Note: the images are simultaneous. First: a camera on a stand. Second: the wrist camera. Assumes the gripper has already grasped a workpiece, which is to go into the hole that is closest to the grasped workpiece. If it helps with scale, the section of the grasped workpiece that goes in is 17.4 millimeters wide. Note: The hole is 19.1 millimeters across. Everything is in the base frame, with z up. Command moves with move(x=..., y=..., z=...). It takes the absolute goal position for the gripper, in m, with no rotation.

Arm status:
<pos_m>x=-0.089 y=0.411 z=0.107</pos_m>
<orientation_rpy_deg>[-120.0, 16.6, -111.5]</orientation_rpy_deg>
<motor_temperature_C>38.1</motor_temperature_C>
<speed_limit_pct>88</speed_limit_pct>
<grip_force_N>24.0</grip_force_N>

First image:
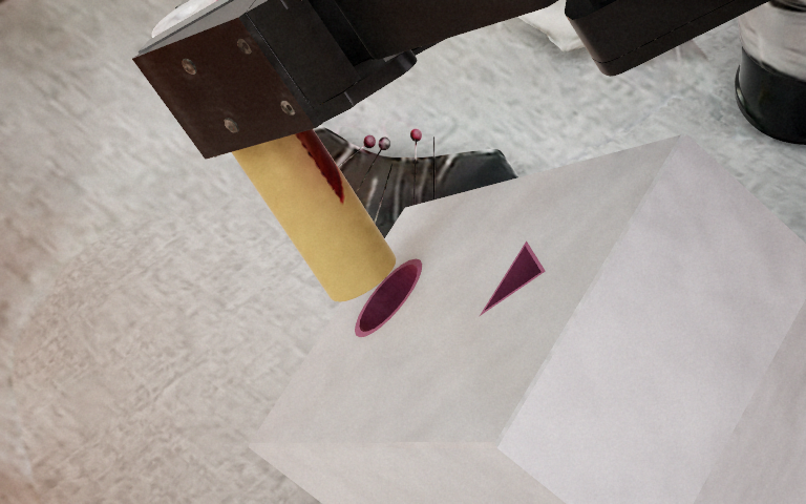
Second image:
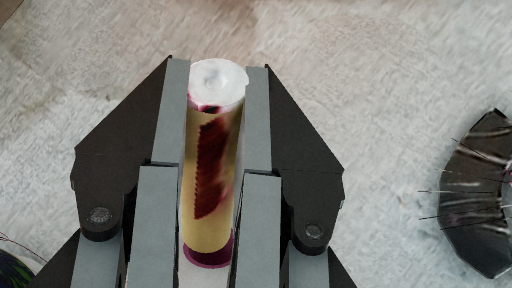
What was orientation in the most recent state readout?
[-120.0, 16.6, -111.5]
